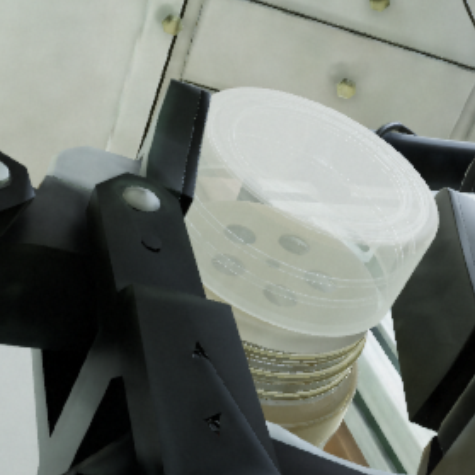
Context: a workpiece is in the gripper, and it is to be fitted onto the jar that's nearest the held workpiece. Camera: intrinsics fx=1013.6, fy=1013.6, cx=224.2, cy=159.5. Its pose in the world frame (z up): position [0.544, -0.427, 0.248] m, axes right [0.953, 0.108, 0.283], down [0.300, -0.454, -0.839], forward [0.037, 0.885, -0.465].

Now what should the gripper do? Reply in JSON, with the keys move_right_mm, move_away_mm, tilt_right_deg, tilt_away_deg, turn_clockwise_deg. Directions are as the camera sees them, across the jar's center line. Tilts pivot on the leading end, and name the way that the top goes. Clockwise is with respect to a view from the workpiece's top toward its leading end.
{"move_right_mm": 0.7, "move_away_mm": 1.6, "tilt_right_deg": -6, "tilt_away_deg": 0, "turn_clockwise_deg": 0}
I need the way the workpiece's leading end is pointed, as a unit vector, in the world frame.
[-0.11, 0.02, -0.99]
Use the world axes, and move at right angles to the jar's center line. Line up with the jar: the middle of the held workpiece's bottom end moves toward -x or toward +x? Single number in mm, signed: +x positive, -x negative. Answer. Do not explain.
0.9
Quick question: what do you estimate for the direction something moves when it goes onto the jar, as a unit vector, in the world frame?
[0.00, 0.00, -1.00]
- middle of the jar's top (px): x=273, y=262
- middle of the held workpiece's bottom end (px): x=275, y=244
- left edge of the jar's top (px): x=167, y=221
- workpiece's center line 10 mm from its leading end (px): x=300, y=198
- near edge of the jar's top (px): x=249, y=325
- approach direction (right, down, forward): [-0.28, 0.84, 0.46]
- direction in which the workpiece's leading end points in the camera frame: [-0.38, 0.79, 0.48]
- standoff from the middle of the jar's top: 4.6 mm
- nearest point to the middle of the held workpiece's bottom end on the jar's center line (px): x=281, y=241
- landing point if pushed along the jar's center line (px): x=267, y=265
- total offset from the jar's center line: 1.7 mm
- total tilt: 6°
